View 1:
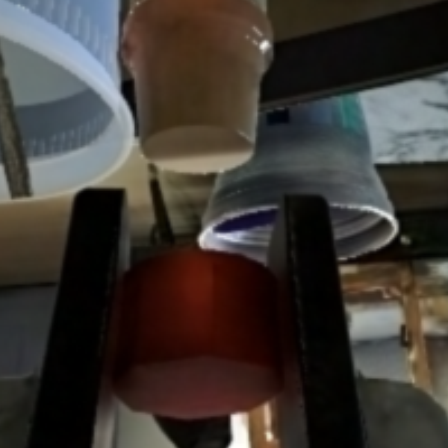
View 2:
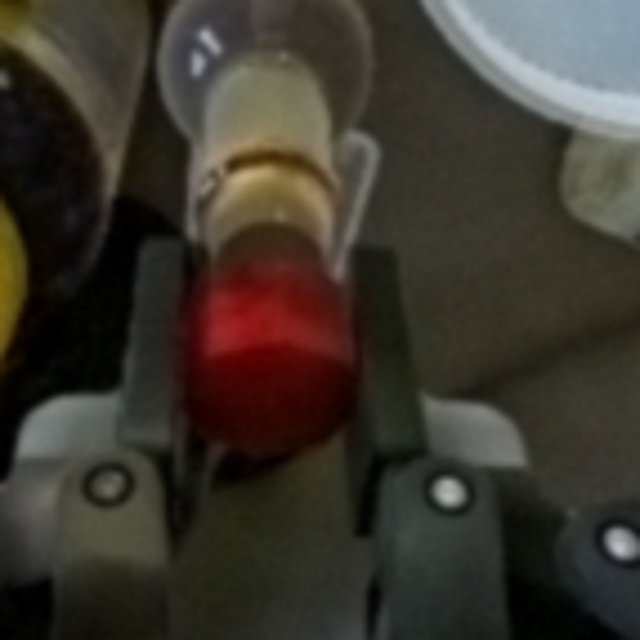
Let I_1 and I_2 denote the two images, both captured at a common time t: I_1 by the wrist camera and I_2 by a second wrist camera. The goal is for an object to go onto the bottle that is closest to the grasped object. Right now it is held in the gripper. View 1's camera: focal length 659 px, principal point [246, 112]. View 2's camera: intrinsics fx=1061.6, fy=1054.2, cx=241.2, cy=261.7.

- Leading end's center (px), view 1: [198, 290]
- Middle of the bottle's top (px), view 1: [197, 151]
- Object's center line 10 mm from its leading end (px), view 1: [197, 356]
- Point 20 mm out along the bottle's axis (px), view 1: [196, 277]
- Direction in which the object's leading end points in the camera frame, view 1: [-0.04, -0.74, 0.67]
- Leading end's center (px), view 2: [269, 320]
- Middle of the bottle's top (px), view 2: [269, 269]
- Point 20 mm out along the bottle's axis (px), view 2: [270, 343]
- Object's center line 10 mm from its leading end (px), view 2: [270, 376]
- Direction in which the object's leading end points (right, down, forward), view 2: [0.01, -0.71, 0.70]
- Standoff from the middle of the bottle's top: 0.021 m
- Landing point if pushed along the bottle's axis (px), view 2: [267, 244]
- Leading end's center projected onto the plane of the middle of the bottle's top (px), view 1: [199, 163]
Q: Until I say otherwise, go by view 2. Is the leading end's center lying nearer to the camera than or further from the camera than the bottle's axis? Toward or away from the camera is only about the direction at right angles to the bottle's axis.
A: Nearer
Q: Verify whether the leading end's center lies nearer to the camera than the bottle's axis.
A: Yes
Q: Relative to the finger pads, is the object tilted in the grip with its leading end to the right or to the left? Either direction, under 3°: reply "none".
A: none
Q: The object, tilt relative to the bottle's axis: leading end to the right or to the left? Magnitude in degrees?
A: Right, 1°
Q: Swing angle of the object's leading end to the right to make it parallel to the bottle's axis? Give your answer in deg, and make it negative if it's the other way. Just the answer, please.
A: -1
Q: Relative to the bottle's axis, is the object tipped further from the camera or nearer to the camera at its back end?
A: Further
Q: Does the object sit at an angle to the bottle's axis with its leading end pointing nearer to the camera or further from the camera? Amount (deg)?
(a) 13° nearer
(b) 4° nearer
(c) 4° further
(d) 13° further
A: a
